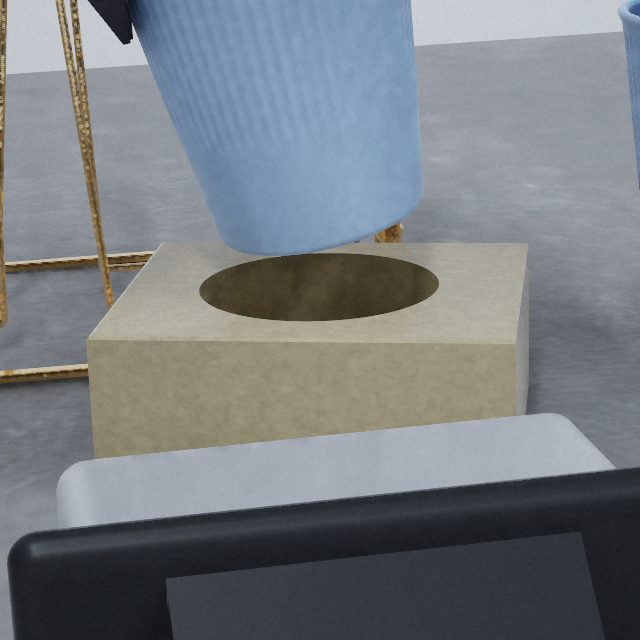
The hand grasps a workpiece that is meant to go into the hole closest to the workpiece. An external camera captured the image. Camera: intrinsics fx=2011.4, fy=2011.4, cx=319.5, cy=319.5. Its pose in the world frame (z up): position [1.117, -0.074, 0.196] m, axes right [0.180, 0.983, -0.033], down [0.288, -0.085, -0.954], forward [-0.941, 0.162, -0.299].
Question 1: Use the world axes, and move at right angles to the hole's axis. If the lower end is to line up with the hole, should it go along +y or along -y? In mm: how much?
-y, 3 mm

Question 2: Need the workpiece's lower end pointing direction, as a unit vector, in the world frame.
[-0.06, 0.20, -0.98]

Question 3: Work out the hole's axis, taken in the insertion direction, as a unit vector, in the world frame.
[0.00, 0.00, -1.00]

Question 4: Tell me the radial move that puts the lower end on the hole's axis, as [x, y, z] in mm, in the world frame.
[6.0, -2.5, 0.0]

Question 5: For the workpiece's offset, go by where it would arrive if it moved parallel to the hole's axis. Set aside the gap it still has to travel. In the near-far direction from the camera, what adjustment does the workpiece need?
Move it nearer the camera.

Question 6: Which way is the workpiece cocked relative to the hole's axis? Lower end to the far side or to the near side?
Far side

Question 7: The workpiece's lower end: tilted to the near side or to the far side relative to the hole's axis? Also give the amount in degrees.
Far side, 5°

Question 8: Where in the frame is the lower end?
(321, 215)

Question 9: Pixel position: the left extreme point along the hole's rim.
(199, 289)

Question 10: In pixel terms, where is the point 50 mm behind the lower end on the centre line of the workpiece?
(280, 38)

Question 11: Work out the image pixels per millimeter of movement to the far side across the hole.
1.0

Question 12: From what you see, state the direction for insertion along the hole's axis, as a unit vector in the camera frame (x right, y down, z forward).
[0.03, 0.95, 0.30]

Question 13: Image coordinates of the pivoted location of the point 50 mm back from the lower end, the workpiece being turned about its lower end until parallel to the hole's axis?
(315, 30)

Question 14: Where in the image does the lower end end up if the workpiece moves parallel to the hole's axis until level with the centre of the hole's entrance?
(324, 278)
